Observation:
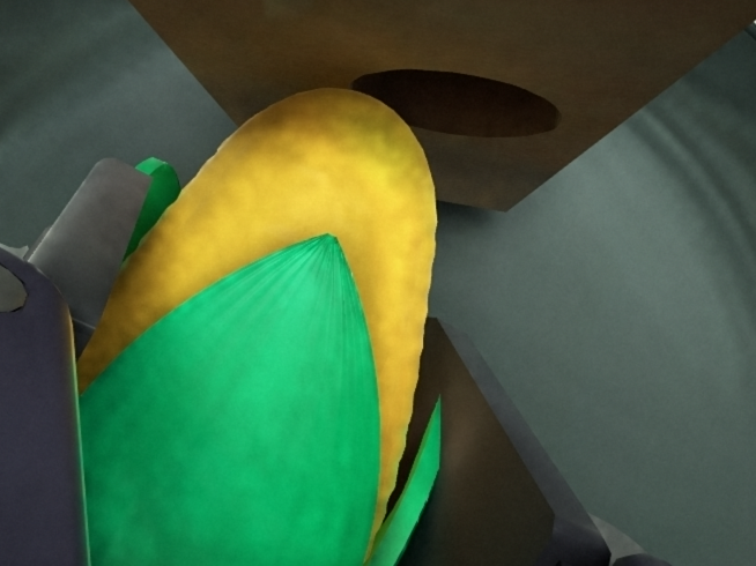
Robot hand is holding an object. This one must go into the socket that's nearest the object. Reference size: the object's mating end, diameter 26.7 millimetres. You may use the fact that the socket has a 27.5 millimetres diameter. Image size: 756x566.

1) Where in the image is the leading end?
(366, 98)
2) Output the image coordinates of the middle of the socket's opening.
(450, 107)
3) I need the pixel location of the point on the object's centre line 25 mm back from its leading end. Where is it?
(290, 283)
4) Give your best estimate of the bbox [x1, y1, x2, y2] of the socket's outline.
[348, 69, 561, 137]
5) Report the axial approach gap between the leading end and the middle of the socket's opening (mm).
1
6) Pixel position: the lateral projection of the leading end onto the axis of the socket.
(449, 117)
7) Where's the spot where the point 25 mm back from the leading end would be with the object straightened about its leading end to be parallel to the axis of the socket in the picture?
(329, 296)
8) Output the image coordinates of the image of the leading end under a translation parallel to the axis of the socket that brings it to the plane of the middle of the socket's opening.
(367, 89)
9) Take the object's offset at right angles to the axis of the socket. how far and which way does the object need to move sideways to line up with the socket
11 mm right
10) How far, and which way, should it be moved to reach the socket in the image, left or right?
11 mm right
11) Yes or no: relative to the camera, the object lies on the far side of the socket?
No
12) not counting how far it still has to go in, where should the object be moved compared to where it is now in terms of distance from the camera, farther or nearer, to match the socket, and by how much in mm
farther, 2 mm
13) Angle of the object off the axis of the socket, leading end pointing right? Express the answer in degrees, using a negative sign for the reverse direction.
11
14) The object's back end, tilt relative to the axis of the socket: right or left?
Left
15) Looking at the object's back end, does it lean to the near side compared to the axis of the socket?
Yes
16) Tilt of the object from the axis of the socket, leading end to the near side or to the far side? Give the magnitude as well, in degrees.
3° to the far side
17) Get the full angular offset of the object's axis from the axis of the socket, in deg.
11
